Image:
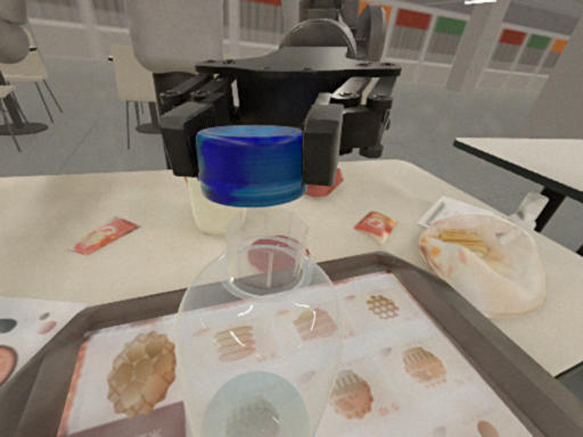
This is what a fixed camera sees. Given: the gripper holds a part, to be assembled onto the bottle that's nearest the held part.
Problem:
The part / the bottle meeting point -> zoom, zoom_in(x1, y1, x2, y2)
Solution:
zoom_in(150, 80, 370, 300)
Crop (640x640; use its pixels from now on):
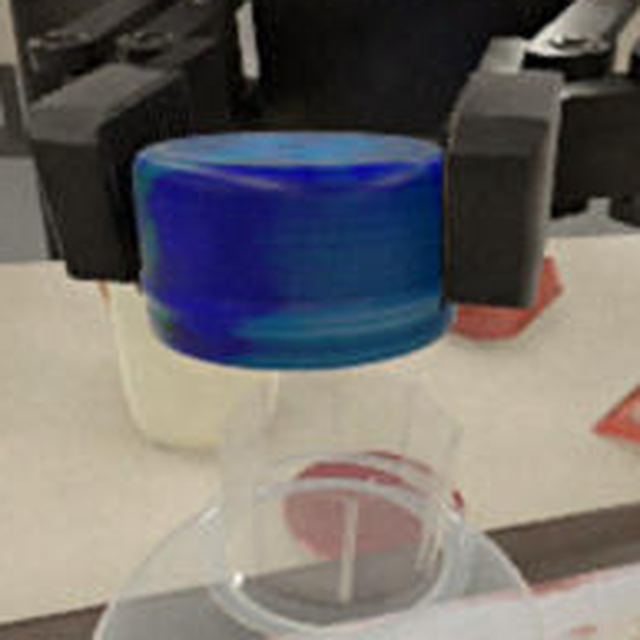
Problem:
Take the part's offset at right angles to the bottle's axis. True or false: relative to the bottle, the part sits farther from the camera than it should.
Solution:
True
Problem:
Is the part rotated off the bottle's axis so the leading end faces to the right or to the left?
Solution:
right
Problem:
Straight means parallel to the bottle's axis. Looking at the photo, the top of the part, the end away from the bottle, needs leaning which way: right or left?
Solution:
right
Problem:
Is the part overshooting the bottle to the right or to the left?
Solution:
left
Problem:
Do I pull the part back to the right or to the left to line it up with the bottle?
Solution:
right
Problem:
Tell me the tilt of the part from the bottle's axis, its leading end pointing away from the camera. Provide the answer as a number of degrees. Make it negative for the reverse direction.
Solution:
-8
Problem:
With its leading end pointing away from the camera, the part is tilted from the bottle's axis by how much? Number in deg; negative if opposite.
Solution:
-8
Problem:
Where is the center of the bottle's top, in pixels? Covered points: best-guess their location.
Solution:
(343, 427)
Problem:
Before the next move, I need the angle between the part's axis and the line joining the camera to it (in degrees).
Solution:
72
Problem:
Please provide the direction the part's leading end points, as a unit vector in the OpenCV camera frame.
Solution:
[-0.01, 0.91, 0.42]
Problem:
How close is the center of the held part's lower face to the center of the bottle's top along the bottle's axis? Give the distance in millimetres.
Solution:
10.6 mm
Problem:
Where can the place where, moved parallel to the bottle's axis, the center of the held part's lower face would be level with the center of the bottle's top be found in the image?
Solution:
(303, 401)
